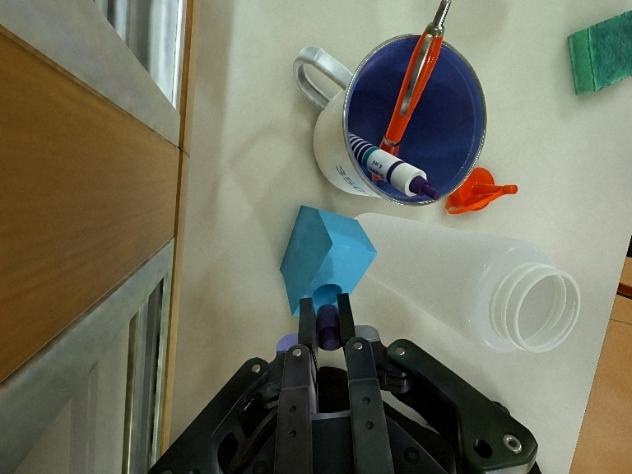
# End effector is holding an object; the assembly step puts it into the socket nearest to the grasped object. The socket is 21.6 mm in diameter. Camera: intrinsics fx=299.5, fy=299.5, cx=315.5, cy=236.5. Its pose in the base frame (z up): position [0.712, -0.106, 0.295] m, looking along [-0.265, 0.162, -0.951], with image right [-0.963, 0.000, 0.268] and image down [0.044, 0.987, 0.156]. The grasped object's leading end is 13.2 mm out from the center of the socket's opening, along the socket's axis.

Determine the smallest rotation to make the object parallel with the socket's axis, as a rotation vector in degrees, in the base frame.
[-12, -12, 6]
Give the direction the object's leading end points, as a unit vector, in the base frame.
[-0.24, -0.25, -0.94]
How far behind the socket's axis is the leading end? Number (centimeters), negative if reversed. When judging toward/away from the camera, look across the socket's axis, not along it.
0.18
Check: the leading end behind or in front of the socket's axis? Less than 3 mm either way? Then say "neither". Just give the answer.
neither
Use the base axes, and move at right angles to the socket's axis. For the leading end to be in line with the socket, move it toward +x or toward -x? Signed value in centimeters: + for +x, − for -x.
-0.24
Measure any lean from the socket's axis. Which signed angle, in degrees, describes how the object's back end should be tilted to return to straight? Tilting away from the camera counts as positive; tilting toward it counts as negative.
+16°
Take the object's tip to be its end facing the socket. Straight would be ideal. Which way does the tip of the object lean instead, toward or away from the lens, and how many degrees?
Away from the lens, 16°
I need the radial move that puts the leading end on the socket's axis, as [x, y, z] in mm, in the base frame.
[-2.4, -2.5, 1.3]
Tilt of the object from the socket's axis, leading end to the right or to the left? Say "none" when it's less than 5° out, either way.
Right
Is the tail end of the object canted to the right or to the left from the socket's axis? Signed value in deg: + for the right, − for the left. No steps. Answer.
-8
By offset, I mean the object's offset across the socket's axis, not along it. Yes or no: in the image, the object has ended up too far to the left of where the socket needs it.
Yes
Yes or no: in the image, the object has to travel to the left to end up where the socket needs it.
No
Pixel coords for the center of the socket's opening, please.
[326, 295]
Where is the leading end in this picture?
[328, 313]
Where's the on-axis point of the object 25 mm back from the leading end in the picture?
[330, 341]
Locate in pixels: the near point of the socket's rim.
[323, 285]
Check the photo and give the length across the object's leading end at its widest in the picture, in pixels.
24 px
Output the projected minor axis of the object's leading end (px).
19 px
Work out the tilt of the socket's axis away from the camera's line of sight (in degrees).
50°
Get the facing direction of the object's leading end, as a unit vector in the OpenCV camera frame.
[-0.02, -0.40, 0.92]
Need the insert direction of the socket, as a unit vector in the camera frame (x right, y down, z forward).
[-0.23, -0.59, 0.77]
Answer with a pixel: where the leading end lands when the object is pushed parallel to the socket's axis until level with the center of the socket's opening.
[322, 298]
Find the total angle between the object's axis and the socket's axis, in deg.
18°
